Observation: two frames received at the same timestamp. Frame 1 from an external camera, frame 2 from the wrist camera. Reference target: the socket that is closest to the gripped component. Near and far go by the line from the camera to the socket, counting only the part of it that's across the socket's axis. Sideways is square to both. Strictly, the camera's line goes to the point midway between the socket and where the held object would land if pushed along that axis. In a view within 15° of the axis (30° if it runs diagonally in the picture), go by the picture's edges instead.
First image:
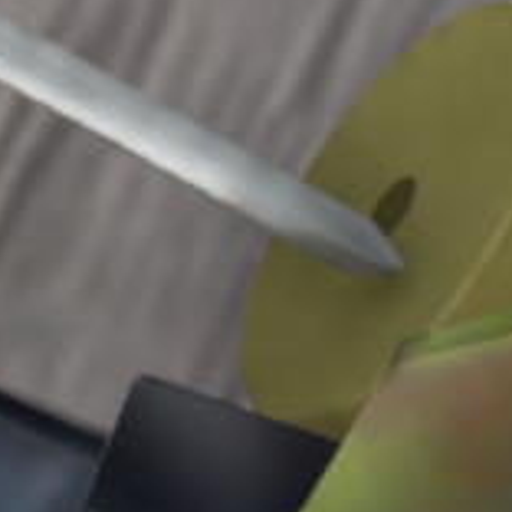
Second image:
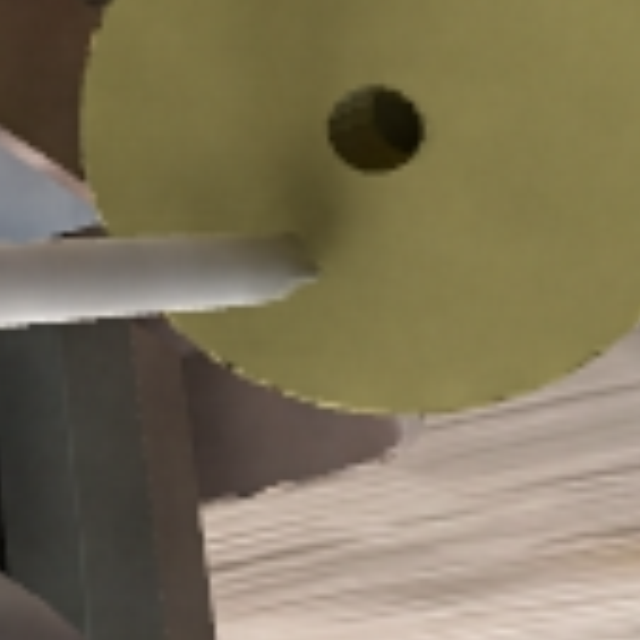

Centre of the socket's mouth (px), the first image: (391, 208)
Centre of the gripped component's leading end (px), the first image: (399, 270)
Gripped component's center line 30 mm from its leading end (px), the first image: (87, 96)
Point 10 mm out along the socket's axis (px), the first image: (299, 147)
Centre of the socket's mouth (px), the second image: (374, 129)
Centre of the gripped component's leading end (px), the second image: (308, 264)
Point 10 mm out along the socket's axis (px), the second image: (335, 145)
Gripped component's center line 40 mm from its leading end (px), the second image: (81, 280)
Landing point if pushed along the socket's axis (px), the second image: (311, 263)
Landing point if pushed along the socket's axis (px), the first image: (406, 274)
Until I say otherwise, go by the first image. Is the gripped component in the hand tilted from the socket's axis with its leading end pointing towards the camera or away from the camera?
Towards
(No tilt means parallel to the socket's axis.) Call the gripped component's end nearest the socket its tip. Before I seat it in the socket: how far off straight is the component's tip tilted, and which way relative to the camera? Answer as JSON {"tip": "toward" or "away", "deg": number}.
{"tip": "toward", "deg": 6.5}
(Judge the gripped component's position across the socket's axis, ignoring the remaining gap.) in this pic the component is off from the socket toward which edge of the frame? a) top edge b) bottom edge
b
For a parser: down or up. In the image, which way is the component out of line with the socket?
down
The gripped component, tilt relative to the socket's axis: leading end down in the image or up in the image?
Up
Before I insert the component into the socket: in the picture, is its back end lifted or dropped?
Dropped
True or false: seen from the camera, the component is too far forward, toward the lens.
True
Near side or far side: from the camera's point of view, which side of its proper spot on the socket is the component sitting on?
Near side
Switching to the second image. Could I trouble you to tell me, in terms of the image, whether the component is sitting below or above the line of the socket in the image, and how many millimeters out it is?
Below, 7 mm
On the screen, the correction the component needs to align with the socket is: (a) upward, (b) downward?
(a) upward
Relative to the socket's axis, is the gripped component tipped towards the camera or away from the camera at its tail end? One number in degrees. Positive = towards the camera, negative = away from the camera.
-0.1
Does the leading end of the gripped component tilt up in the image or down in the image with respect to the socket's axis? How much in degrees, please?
Down, 7.5°
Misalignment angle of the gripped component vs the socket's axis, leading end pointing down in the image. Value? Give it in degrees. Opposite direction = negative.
7.5
